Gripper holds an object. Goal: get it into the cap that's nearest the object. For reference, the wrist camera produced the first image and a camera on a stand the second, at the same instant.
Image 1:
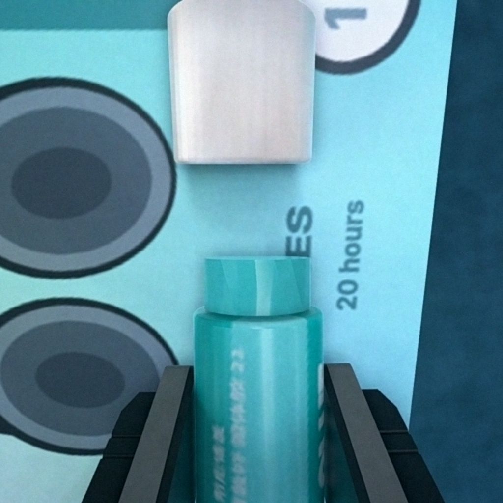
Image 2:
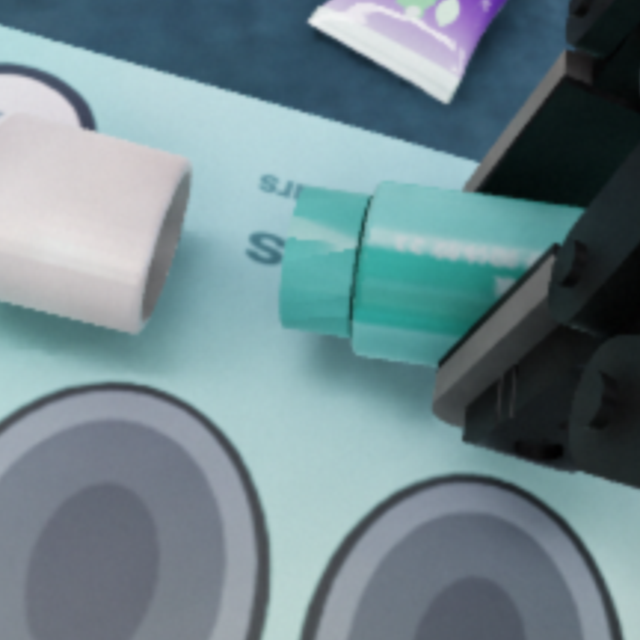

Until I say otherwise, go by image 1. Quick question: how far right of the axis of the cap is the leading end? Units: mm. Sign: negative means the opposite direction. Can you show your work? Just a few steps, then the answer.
Leading end at [257, 257], cap at [242, 163]
Gap along the axis ≈ 18.0 mm
Pushed straight in, it lands at [257, 163]
Its miss has a component of 14.2 px right
Scale that way ≈ 5.3 px/mm
Offset = 14.2 / 5.3 = 2.7 mm
Answer: 2.7

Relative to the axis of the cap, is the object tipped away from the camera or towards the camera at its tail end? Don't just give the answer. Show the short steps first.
Leading end at [257, 257]
30 mm back along its center line: [258, 407]
If it were straight, that would be at [256, 391]
The difference has a component of 18.2 px towards the camera
At about 2.96 px/mm, that's 18.2 / 2.96 = 6.1 mm
Its tail end leans asin(6.1 / 30) = 12° that way, so its leading end points away from the camera
Answer: Towards
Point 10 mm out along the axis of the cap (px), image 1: [243, 215]
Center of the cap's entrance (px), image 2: [166, 246]
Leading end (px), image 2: [296, 256]
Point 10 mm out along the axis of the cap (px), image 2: [235, 264]
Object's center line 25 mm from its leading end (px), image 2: [466, 280]
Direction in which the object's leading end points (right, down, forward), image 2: [-0.99, -0.14, 0.02]
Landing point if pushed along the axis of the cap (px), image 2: [173, 224]
